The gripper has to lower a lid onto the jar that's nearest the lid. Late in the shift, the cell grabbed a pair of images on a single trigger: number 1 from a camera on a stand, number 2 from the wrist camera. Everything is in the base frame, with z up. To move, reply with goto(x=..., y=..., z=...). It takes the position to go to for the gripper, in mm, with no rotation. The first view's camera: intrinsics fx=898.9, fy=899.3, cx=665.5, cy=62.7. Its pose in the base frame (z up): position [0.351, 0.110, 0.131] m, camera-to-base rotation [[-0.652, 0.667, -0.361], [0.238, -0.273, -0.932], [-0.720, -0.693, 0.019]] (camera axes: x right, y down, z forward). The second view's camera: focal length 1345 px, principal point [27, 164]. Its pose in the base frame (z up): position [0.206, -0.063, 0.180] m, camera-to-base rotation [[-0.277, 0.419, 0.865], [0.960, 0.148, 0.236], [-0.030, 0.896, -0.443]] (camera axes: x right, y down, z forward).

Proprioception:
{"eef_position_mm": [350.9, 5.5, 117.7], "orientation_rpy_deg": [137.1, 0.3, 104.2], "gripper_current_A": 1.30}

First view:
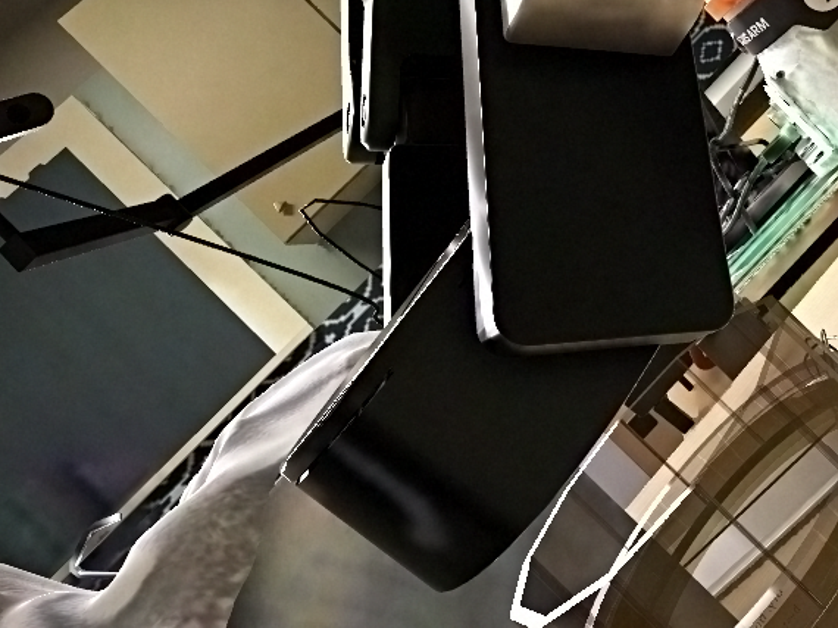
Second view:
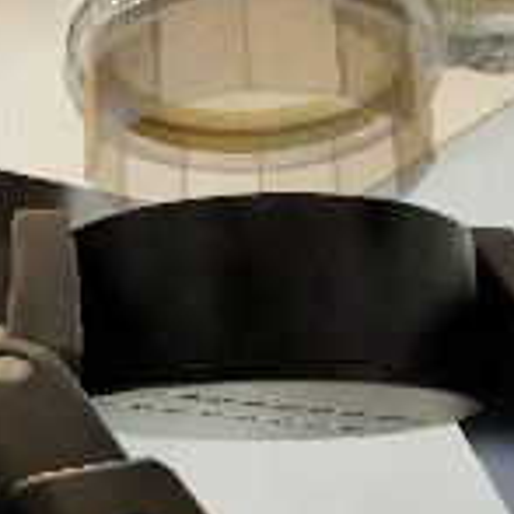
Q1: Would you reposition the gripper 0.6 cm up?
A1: goto(x=350.9, y=5.5, z=123.7)
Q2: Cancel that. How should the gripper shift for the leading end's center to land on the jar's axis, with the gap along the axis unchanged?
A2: goto(x=351.1, y=6.0, z=117.7)
